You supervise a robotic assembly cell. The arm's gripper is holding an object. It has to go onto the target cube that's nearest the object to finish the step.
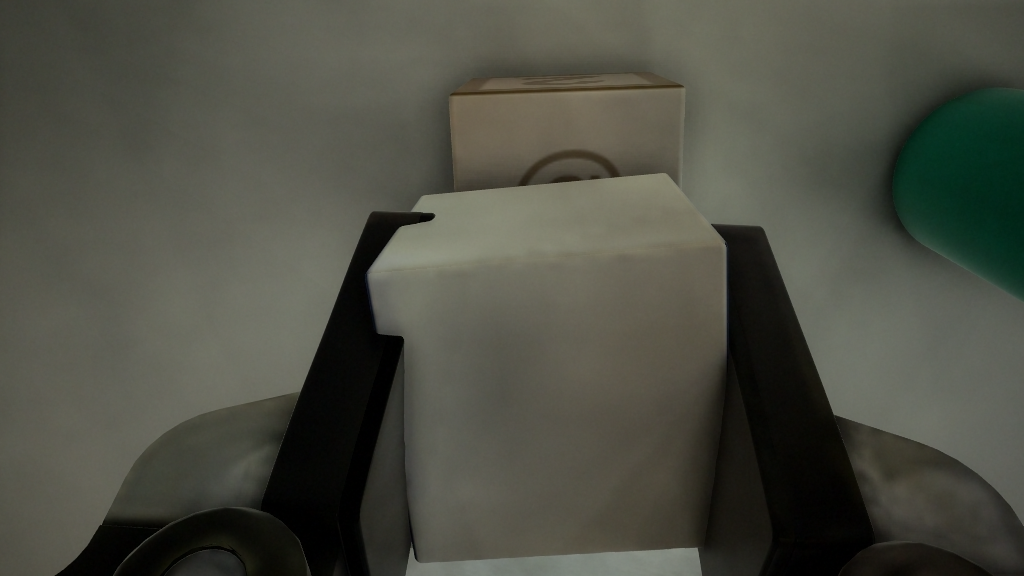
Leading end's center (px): [552, 299]
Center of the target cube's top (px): [567, 205]
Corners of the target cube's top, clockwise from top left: [446, 92], [688, 83], [678, 309], [461, 314]
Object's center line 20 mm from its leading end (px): [555, 369]
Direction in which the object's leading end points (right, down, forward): [0.04, -0.33, 0.94]
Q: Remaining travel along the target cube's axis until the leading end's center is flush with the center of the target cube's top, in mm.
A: Hard to tell from nearly end-on: roughly 0 to 10 mm. A side view would help.
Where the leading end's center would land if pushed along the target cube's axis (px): [551, 278]
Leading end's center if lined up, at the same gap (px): [569, 221]
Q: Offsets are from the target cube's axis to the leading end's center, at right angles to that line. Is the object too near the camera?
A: No
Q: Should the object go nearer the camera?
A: Yes
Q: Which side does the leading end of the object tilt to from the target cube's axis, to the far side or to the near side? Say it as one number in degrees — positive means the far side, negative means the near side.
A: 0
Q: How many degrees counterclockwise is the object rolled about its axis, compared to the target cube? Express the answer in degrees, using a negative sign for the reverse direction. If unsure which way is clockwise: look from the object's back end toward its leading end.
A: 4
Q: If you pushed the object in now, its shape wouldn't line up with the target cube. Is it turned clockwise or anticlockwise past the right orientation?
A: It's turned anticlockwise past it.
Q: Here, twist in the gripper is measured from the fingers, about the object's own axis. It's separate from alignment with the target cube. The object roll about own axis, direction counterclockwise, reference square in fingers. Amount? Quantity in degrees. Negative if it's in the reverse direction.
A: 7
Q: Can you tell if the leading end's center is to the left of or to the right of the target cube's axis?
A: Left
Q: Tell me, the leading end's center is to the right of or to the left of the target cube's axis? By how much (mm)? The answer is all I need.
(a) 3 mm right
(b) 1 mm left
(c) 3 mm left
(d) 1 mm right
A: c
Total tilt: 0°
